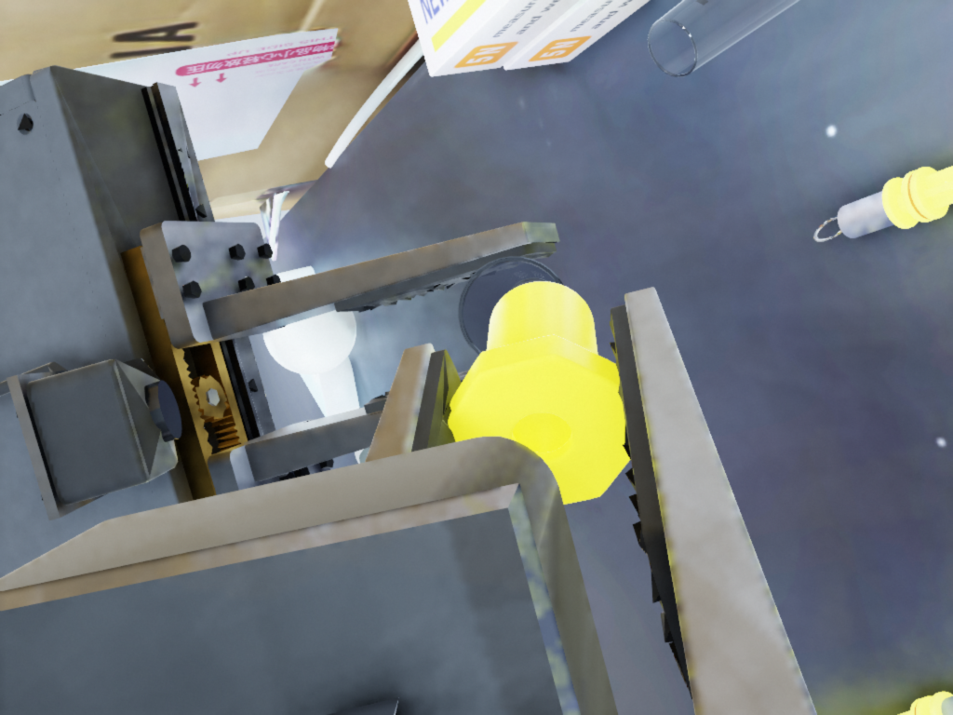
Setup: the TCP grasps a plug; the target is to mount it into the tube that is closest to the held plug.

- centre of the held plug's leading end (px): (541, 326)
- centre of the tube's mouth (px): (514, 313)
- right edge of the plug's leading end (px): (593, 326)
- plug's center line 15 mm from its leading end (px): (541, 380)
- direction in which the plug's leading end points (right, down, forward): [0.06, -0.53, 0.85]
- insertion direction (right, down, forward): [0.09, -0.06, 0.99]
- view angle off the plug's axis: 30 deg
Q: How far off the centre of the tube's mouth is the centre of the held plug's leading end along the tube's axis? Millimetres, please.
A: Hard to tell when looking along the axis: probably 5 to 21 mm. A look from the side would settle it.
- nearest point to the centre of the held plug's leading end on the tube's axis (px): (510, 314)
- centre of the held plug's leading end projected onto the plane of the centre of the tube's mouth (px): (542, 324)
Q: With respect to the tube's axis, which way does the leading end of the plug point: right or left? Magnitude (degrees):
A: 1 deg left
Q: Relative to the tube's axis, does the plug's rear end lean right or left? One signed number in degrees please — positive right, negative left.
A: 1
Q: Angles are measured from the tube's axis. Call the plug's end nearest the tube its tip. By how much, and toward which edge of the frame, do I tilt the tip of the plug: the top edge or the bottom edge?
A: 28° toward the bottom edge
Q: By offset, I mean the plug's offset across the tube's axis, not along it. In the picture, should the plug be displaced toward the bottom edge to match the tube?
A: No
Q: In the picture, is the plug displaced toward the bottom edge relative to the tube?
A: Yes
